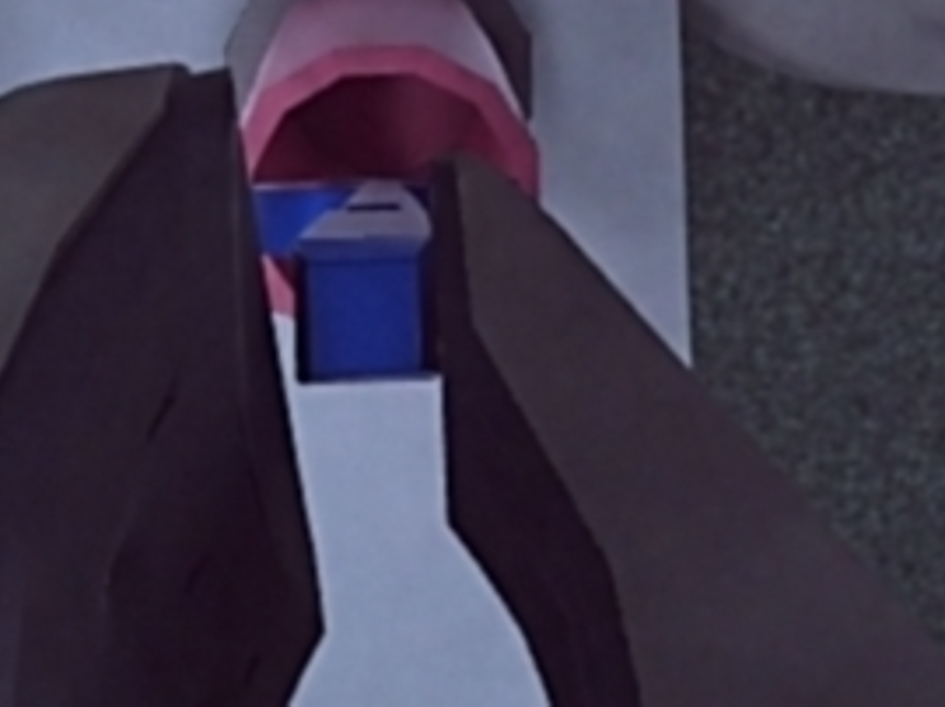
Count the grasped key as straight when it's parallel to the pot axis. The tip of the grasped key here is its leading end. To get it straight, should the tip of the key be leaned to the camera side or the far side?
Lean it 17.4° to the camera side.
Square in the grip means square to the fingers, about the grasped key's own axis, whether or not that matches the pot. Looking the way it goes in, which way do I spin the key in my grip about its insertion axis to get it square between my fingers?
Counterclockwise
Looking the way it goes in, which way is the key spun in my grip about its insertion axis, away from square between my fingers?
Clockwise
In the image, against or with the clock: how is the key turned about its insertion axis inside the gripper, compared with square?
with the clock
